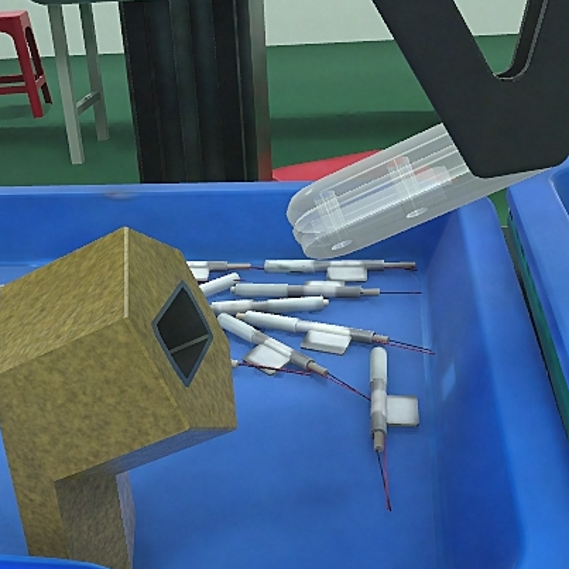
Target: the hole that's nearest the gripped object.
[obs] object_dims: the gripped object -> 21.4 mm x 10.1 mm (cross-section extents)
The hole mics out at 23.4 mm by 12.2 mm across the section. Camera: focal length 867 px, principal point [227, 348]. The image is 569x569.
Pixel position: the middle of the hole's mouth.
[184, 331]

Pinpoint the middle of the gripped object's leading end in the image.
[296, 236]

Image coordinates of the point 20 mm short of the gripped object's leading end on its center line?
[396, 191]

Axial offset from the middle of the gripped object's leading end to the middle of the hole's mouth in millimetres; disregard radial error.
28.0 mm

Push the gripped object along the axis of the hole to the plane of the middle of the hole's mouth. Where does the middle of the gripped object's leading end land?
[169, 293]

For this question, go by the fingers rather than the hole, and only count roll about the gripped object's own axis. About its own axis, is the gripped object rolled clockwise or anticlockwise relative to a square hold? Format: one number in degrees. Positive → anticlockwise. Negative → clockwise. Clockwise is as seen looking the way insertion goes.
-23

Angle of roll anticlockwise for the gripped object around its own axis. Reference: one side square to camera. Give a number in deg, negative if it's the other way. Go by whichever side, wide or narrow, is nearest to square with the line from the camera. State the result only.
-15

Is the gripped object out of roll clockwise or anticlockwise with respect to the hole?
Clockwise

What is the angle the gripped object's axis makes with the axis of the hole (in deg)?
0
